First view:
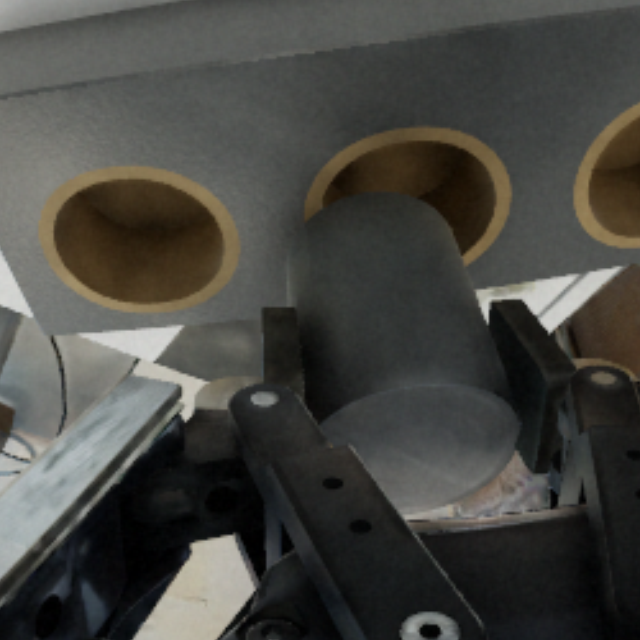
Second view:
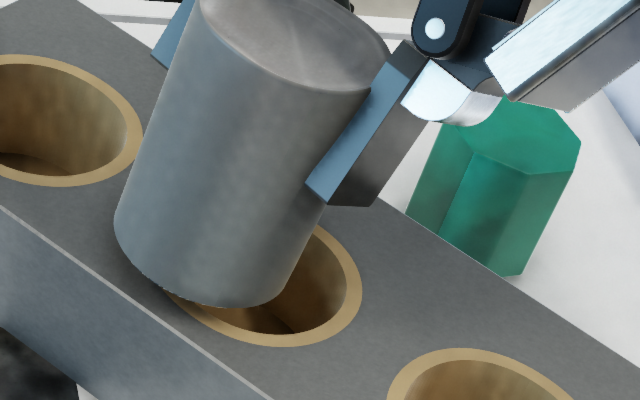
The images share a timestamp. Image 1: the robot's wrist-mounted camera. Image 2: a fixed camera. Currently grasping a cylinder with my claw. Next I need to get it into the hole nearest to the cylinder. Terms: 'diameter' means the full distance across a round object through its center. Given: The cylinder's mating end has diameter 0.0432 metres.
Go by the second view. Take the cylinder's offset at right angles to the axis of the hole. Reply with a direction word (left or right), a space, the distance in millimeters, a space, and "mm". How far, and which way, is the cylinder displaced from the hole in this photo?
left 13.7 mm
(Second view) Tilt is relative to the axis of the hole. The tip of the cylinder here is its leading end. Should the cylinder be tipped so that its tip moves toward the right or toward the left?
Its tip should move toward the right.
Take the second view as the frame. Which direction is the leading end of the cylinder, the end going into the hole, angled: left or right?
left
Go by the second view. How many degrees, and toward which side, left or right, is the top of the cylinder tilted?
5 degrees, right
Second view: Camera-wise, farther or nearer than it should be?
Nearer
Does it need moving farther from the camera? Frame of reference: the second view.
Yes.
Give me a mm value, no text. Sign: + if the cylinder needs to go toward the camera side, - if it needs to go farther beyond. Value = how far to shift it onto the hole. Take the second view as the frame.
-5.1
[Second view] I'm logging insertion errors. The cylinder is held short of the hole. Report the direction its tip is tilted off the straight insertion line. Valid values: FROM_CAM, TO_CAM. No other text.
TO_CAM
